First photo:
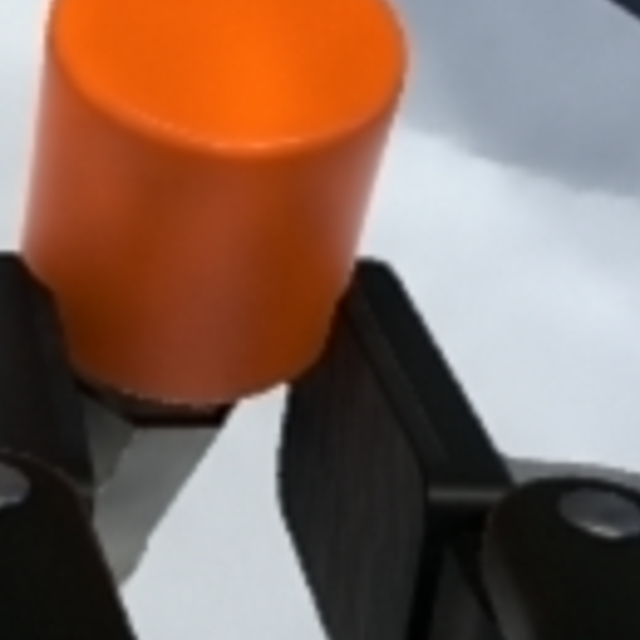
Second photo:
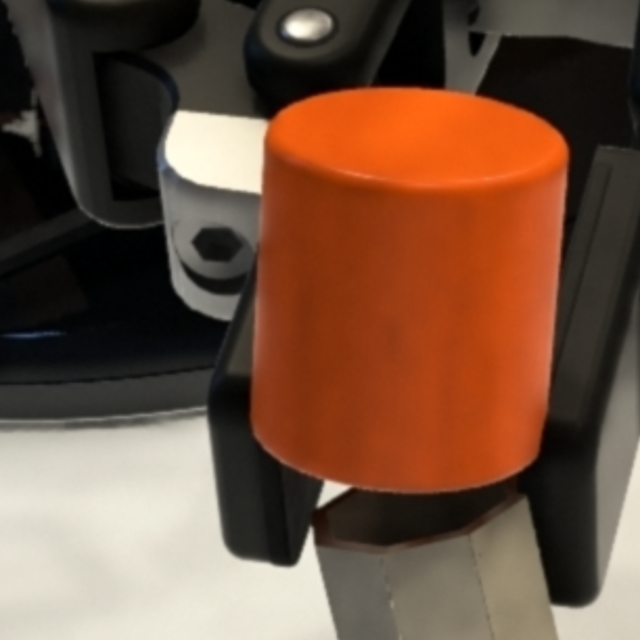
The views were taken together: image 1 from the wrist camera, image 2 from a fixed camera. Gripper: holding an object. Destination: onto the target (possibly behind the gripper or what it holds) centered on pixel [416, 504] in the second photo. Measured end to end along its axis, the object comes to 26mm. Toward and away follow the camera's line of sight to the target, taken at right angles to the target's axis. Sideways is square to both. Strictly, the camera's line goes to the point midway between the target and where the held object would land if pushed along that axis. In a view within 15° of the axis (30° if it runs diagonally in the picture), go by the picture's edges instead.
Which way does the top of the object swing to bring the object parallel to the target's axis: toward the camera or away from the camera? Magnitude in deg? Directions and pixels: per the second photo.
3° away
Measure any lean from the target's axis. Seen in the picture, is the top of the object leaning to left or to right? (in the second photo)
right
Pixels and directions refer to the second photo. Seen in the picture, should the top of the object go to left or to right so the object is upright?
left
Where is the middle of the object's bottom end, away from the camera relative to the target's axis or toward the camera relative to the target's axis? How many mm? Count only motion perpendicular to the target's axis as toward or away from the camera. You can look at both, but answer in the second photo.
0.2 mm away
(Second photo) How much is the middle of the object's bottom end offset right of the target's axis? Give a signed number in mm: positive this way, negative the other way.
-0.2
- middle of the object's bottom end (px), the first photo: (176, 287)
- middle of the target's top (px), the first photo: (141, 337)
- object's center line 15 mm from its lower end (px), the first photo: (204, 145)
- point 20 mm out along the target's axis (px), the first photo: (248, 157)
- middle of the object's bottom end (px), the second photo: (397, 436)
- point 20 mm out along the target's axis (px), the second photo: (364, 281)
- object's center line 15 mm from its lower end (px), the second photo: (408, 266)
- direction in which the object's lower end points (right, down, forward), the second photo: [-0.06, 0.90, 0.43]
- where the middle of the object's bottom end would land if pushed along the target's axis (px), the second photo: (412, 503)
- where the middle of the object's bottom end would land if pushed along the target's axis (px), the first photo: (145, 339)
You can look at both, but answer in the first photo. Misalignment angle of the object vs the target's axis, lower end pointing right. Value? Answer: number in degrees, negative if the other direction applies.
13
